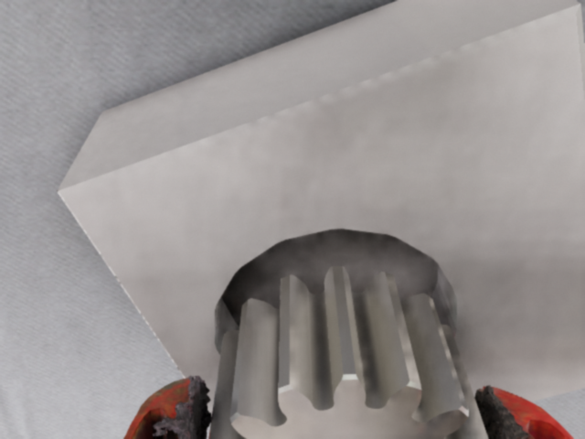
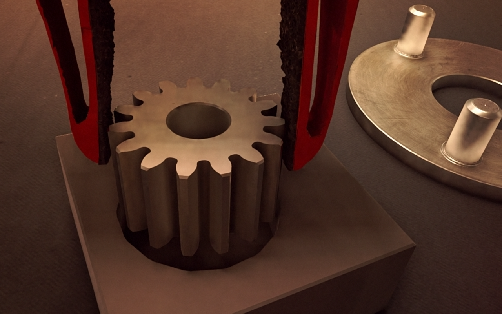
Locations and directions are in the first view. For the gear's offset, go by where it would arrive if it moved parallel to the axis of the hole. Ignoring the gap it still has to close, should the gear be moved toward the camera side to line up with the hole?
Yes

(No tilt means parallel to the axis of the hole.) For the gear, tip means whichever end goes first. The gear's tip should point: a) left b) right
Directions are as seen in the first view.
a

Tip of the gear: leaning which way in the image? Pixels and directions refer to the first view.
Right

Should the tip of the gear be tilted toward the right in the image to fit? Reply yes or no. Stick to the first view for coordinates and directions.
no

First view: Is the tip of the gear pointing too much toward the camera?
No
